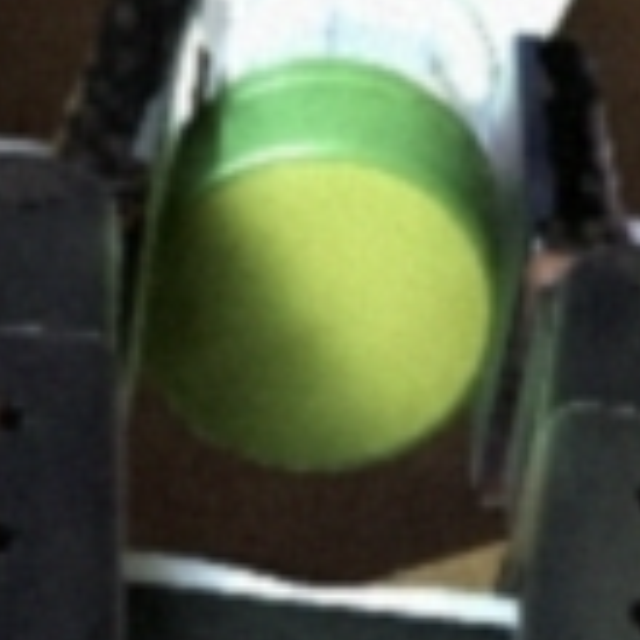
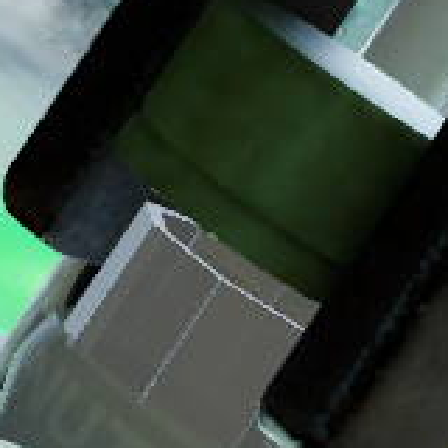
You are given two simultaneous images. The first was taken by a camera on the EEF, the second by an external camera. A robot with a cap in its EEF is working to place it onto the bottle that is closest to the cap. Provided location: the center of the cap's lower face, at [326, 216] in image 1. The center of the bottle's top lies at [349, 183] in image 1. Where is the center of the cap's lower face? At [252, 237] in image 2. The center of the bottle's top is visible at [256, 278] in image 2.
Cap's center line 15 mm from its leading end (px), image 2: [356, 86]
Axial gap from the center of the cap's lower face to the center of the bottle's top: 2.8 mm

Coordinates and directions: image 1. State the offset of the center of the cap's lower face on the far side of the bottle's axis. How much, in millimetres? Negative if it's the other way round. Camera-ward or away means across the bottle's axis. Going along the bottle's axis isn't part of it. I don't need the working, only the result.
1.7

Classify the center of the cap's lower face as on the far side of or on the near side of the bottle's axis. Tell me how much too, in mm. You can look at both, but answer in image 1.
Far side, 1.7 mm
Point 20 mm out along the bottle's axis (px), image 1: [339, 307]
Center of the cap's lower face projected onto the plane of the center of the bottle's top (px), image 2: [233, 265]

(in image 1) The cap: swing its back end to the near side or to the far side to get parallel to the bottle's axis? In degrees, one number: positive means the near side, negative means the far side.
-1
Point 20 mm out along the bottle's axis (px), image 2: [391, 77]
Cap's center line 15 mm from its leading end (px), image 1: [318, 309]
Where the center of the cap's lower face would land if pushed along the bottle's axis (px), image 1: [328, 200]

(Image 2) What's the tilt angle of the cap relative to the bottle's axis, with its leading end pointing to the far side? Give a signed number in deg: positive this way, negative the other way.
-1
